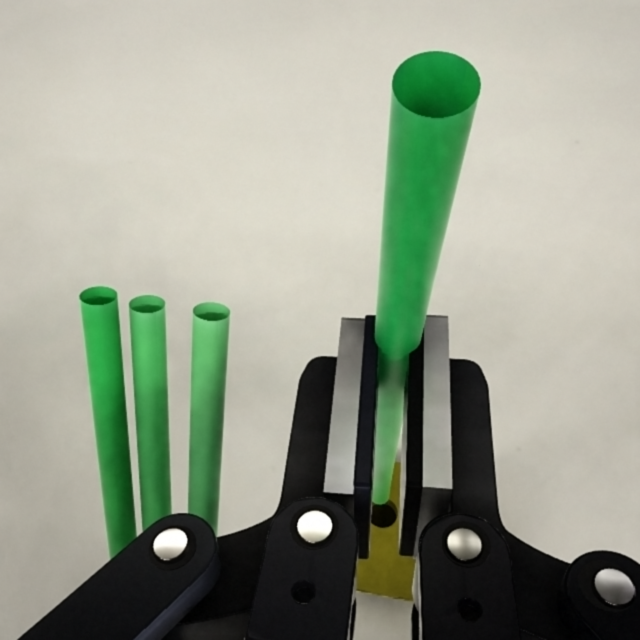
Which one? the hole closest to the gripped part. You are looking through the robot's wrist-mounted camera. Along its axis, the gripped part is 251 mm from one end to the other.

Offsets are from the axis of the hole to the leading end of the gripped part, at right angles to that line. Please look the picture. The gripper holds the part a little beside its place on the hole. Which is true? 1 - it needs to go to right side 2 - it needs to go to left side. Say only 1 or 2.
1
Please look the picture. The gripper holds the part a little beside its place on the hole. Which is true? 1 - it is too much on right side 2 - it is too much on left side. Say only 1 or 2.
2
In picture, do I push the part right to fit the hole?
Yes
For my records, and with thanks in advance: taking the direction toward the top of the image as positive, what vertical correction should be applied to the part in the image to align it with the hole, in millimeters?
-5 mm
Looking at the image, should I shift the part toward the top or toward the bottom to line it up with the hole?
Shift it toward the bottom of the image.
